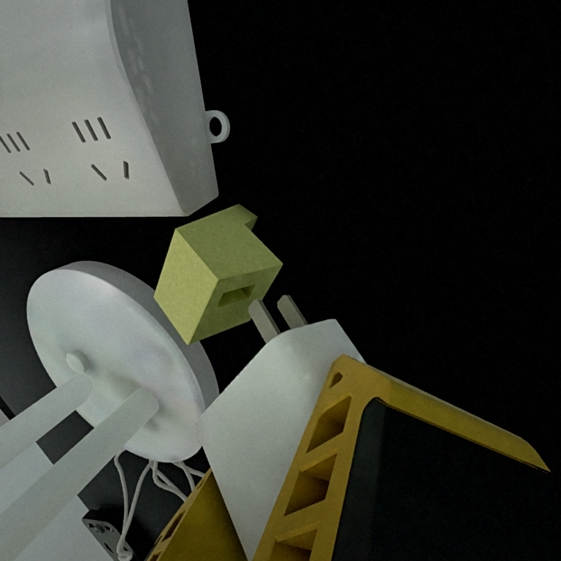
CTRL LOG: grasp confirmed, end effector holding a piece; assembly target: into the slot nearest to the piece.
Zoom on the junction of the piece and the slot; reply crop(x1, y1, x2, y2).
crop(180, 210, 400, 430)
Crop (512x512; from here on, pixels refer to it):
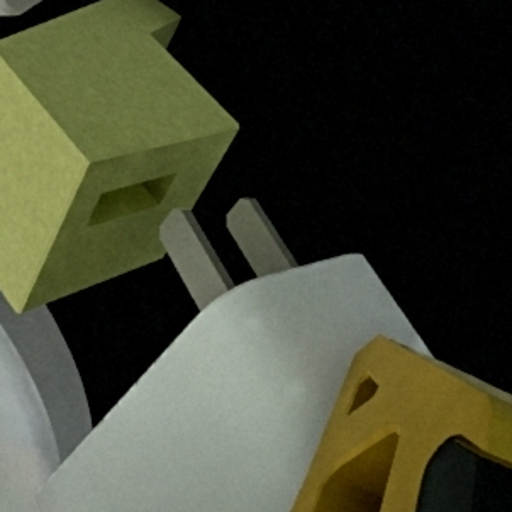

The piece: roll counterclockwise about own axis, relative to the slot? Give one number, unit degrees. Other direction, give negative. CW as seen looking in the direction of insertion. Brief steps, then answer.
Across its leading end, its midline runs from (194, 224) to (216, 197)
Matched to the slot, that would run from (194, 224) to (215, 197)
So it's rolled about 1° clockwise
So: -1

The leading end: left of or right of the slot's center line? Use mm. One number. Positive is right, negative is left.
6.8

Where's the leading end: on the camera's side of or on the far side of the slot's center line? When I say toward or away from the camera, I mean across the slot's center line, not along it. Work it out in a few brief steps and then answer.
Leading end at (205, 211), slot at (132, 199)
Gap along the axis ≈ 10.4 mm
Pushed straight in, it lands at (160, 161)
Its miss has a component of 10.1 px towards the camera
Scale that way ≈ 2.94 px/mm
Offset = 10.1 / 2.94 = 3.4 mm
So: Camera's side

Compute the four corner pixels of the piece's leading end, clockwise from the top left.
(177, 203), (251, 192), (229, 218), (155, 231)

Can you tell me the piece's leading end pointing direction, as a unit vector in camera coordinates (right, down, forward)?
[-0.49, -0.76, 0.42]

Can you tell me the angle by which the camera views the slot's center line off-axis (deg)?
65°
